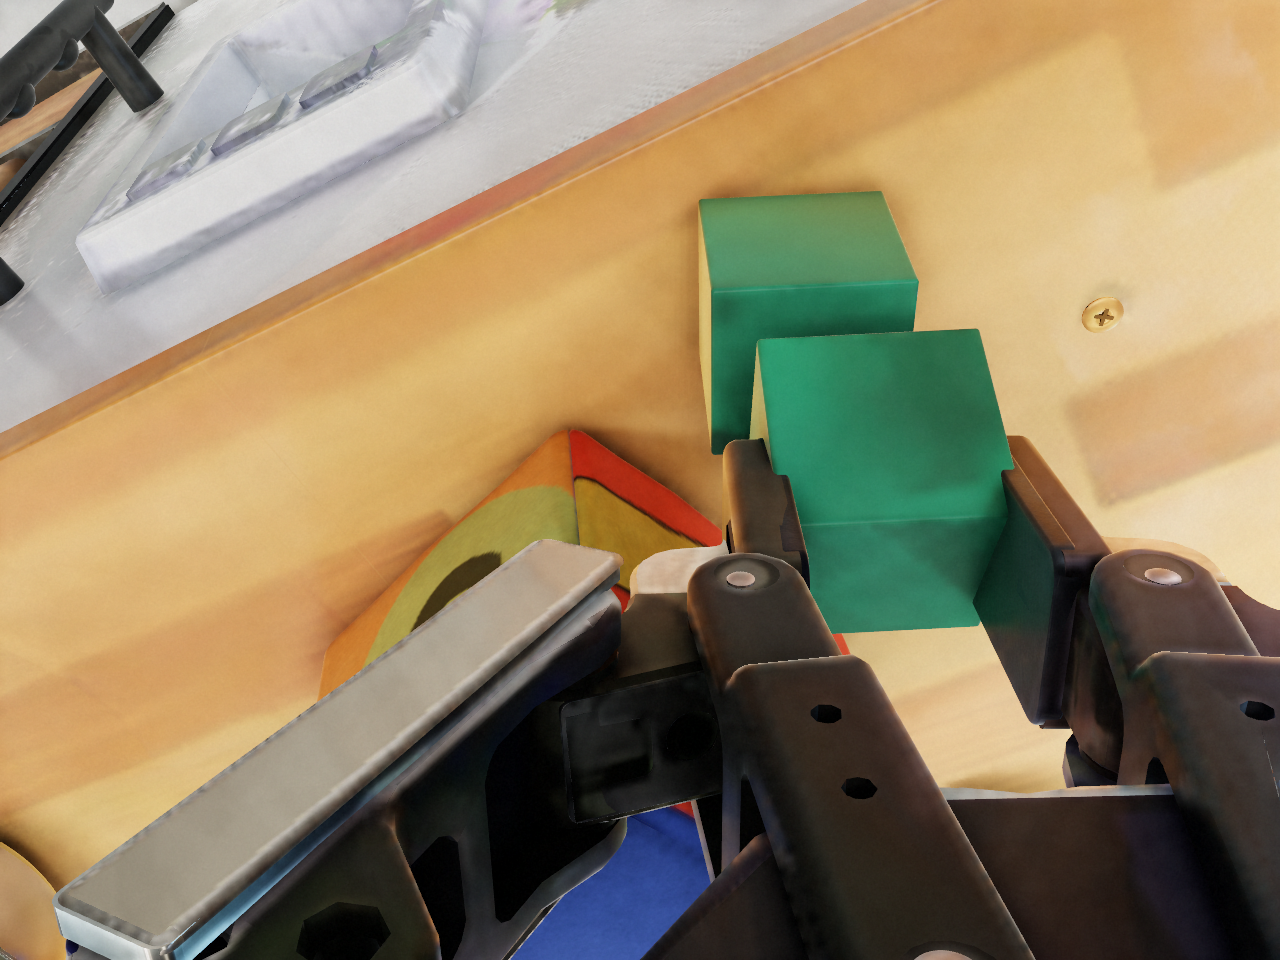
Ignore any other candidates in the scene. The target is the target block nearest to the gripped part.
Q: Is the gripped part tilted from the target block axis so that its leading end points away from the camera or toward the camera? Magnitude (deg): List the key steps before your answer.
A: If it were straight, the gripped part would be seen about 36° from end-on
It's seen about 54° from end-on
Its rear end leans 54 - 36 = 18° away from the camera, so its leading end points toward the camera
So: Toward, 18°
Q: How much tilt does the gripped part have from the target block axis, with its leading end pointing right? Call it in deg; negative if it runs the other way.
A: 4
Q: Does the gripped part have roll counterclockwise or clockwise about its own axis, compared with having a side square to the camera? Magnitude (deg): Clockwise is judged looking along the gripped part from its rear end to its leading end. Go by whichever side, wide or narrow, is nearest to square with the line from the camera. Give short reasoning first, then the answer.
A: Across its leading end, its midline runs from [751, 404] to [959, 394]
Square to the camera, that would run from [752, 418] to [961, 380]
So it's rolled about 12° clockwise
So: Clockwise, 12°
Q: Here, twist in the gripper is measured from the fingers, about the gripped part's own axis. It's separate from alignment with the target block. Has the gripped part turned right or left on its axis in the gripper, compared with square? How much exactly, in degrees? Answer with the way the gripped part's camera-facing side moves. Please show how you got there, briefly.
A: Across its leading end, its midline runs from [751, 404] to [959, 394]
Square in the fingers, that would run from [751, 404] to [959, 394]
So it's rolled about 0°
So: 0°
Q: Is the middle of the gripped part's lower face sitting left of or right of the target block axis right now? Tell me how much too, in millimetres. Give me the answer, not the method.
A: Right, 5.1 mm
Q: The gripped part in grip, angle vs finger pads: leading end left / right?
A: Left
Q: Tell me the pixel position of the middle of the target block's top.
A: [810, 373]
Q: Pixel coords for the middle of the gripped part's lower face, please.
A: [855, 399]
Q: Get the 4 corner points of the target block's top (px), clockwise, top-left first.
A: [710, 289], [921, 279], [902, 448], [710, 457]
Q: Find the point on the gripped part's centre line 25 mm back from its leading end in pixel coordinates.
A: [882, 553]
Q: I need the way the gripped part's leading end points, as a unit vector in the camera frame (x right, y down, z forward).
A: [-0.04, -0.83, 0.56]
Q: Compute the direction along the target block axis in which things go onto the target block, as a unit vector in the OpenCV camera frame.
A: [-0.03, -0.62, 0.79]
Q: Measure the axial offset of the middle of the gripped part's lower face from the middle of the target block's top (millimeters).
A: 9.3 mm
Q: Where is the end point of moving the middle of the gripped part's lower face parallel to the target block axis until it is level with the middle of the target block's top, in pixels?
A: [845, 363]
